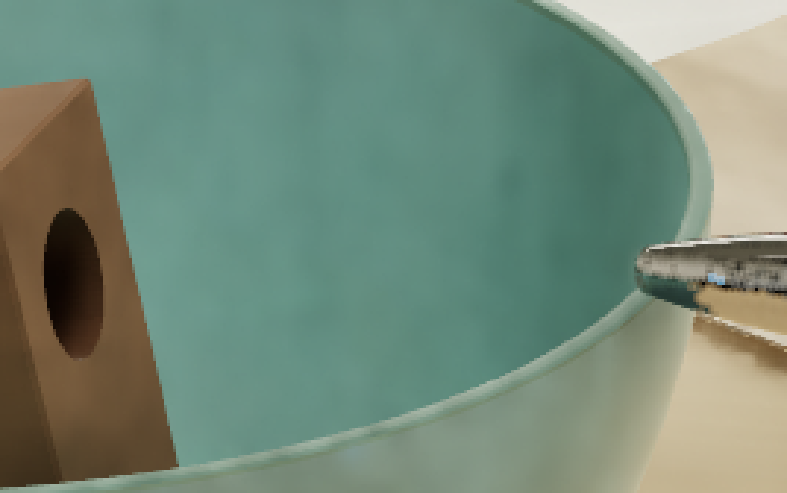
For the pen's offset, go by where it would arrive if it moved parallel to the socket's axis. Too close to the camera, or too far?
Too far.
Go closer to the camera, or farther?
Closer.
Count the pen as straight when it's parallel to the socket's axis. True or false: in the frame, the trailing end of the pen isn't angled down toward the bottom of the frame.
False
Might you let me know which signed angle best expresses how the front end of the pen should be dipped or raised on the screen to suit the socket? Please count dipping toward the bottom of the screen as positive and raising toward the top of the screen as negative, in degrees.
+11°
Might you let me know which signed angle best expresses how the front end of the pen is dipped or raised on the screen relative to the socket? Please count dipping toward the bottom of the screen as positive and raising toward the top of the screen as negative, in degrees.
-11°
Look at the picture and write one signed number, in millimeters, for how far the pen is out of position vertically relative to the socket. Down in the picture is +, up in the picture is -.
+3.5 mm
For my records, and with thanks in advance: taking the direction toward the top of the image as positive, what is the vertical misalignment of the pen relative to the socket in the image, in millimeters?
-3.5 mm
